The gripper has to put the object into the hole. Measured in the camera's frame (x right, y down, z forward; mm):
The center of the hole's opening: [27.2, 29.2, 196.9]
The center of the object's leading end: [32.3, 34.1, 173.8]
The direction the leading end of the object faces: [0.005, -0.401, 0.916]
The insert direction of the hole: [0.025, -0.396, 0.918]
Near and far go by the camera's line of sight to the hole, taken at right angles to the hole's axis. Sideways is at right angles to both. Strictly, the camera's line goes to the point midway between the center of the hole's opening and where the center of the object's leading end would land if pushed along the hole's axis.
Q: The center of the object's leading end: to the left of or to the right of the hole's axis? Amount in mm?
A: 6.6 mm right

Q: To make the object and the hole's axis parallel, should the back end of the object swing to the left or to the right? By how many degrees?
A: 1 deg left

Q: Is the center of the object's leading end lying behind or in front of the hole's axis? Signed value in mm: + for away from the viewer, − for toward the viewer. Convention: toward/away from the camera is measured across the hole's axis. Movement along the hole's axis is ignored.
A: -3.1
